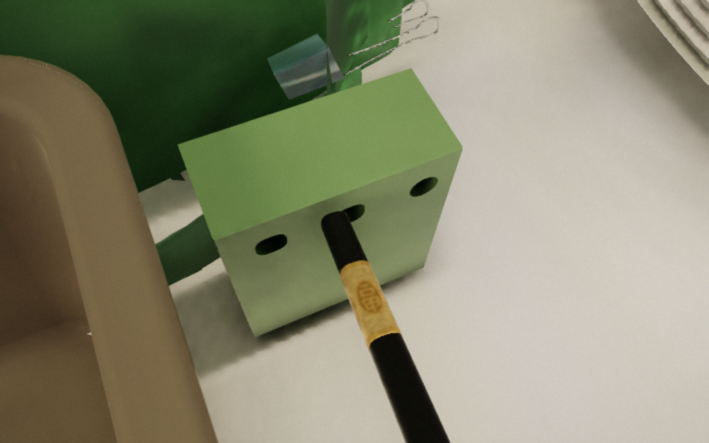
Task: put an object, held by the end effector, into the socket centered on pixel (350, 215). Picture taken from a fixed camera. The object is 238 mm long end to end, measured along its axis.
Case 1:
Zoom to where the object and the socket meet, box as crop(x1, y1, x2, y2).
crop(240, 150, 420, 330)
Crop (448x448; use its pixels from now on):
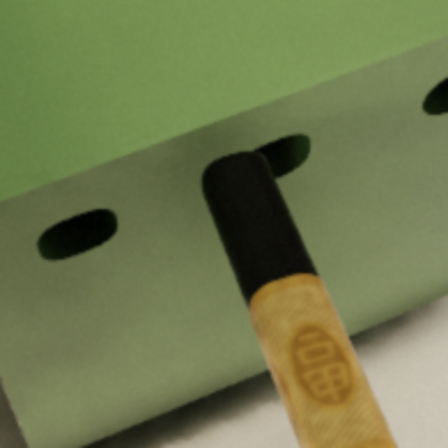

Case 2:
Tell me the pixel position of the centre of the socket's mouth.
(273, 160)

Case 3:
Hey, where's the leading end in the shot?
(233, 174)

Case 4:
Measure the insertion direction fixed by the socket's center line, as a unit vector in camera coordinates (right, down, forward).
[-0.41, -0.81, 0.42]

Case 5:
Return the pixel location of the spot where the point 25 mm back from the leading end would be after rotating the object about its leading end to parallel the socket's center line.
(345, 402)

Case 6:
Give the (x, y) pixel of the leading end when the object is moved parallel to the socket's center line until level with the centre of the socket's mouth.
(216, 140)

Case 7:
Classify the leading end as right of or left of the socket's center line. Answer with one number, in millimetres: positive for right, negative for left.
-4.2

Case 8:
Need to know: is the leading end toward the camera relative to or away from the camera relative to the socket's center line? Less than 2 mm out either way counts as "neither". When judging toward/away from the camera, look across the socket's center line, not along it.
toward

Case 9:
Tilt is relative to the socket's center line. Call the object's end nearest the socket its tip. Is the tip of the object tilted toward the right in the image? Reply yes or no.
yes

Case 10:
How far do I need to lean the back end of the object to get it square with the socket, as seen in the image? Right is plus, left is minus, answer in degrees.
2°

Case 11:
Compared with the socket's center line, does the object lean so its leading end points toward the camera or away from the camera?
away

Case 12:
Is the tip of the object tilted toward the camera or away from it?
away
